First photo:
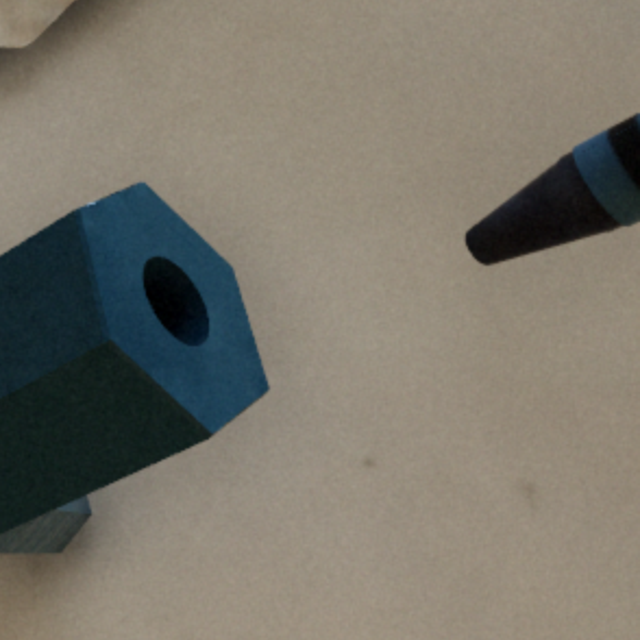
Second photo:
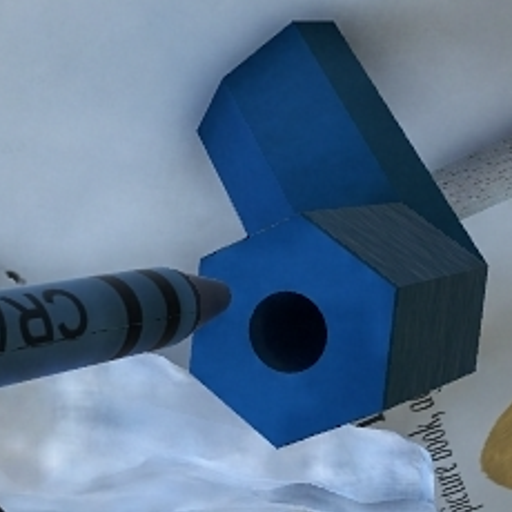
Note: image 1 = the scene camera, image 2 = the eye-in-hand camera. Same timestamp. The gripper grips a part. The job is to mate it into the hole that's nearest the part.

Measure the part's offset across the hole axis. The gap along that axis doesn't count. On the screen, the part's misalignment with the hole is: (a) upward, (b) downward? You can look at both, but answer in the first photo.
(b) downward
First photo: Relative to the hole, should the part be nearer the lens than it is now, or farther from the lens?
Nearer
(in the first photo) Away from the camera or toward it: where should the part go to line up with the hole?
Toward it
